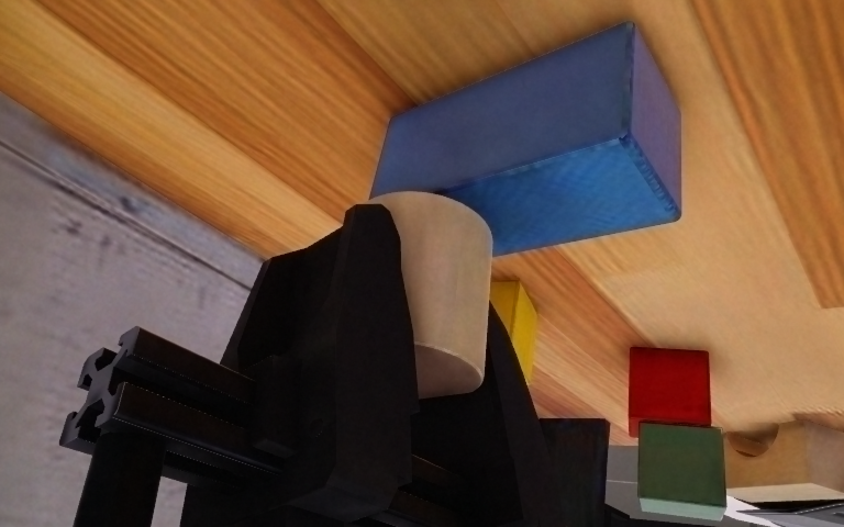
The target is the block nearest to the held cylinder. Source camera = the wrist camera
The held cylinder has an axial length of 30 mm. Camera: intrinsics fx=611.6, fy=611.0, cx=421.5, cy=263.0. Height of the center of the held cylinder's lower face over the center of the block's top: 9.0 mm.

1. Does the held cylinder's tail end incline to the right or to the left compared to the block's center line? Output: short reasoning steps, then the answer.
Leading end at (420, 235)
10 mm back along its center line: (414, 277)
If it were straight, that would be at (411, 279)
The difference has a component of 3.2 px to the right
At about 5.16 px/mm, that's 3.2 / 5.16 = 0.6 mm
Its tail end leans asin(0.6 / 10) = 3° that way, so its leading end points to the left
Final answer: Right
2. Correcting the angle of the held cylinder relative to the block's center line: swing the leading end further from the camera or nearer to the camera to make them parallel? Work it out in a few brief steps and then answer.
If it were straight, the held cylinder would be seen about 60° from end-on
It's seen about 56° from end-on
Its tail end leans 60 - 56 = 4° nearer to the camera, so its leading end points further from the camera
Final answer: Nearer
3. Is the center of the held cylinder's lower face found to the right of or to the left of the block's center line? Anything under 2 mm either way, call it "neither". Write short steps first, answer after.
Leading end at (420, 235), block at (511, 218)
Gap along the axis ≈ 9.0 mm
Pushed straight on, it lands at (428, 198)
Its miss has a component of 85.4 px to the left
Scale that way ≈ 4.8 px/mm
Offset = 85.4 / 4.8 = 17.8 mm
Final answer: Left
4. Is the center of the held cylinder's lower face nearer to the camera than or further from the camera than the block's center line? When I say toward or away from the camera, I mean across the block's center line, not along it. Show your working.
Leading end at (420, 235), block at (511, 218)
Gap along the axis ≈ 9.0 mm
Pushed straight on, it lands at (428, 198)
Its miss has a component of 6.0 px nearer to the camera
Scale that way ≈ 2.62 px/mm
Offset = 6.0 / 2.62 = 2.3 mm
Final answer: Nearer
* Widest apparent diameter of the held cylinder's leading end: 145 px
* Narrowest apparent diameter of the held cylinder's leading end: 82 px
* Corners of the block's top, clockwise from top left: (361, 213), (627, 135), (684, 223), (437, 271)
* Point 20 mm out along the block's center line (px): (500, 304)
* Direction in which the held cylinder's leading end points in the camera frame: [0.12, -0.84, 0.53]
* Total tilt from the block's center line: 6°
